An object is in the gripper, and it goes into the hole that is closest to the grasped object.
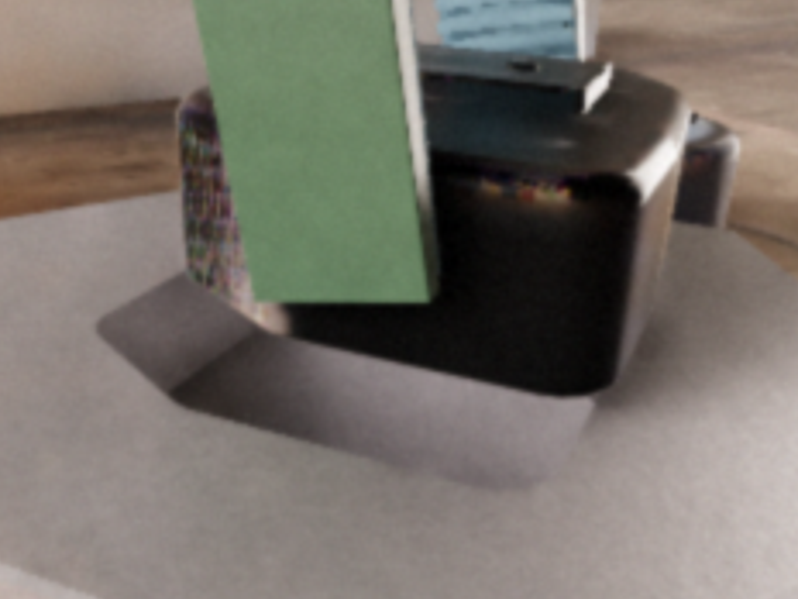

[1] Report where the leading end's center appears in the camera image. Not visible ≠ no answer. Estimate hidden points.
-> (433, 273)

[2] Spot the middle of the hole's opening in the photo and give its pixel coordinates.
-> (372, 320)

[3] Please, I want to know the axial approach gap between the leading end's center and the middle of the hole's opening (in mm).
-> 2.0 mm

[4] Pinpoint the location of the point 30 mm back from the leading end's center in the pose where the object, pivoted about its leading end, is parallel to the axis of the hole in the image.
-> (449, 83)

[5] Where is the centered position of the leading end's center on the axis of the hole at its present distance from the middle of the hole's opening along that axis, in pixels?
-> (373, 307)

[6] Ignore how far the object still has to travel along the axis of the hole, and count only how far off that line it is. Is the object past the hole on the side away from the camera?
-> Yes

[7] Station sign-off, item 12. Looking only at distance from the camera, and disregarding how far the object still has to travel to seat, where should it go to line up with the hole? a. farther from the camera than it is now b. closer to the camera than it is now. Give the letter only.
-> b

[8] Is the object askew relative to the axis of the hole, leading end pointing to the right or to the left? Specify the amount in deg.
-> 0 degrees

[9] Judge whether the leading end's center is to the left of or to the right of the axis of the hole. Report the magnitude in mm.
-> right, 8.9 mm

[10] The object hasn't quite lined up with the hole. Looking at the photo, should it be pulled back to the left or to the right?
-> It should be pulled back to the left.
